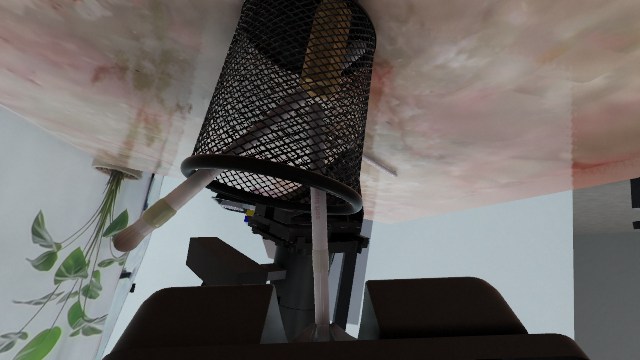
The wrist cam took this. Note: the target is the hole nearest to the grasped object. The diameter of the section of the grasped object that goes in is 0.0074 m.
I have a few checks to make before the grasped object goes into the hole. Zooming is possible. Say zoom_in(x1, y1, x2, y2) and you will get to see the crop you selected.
zoom_in(260, 70, 360, 170)
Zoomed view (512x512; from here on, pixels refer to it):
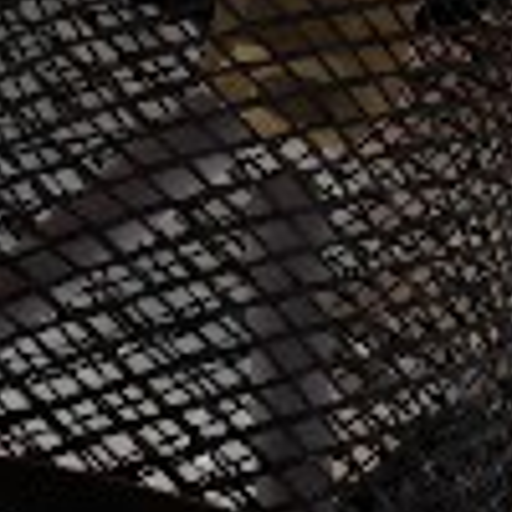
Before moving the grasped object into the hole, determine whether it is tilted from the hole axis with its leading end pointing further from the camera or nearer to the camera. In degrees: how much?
Nearer, 14°
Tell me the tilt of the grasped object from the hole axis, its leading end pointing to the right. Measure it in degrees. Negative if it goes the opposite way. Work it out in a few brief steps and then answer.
Leading end at (283,175)
10 mm back along its center line: (287,285)
If it were straight, that would be at (263,275)
The difference has a component of 26.0 px to the right
At about 11.02 px/mm, that's 26.0 / 11.02 = 2.4 mm
Its rear end leans asin(2.4 / 10) = 14° that way, so its leading end points to the left
=> -14
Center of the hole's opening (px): (296,98)
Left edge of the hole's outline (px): (251,88)
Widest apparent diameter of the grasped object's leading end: 65 px
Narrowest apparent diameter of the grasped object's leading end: 15 px
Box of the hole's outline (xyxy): [250, 72, 342, 123]
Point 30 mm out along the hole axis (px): (233,403)
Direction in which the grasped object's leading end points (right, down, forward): [-0.03, -1.00, -0.02]
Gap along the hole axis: 6.9 mm
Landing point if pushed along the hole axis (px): (297,109)
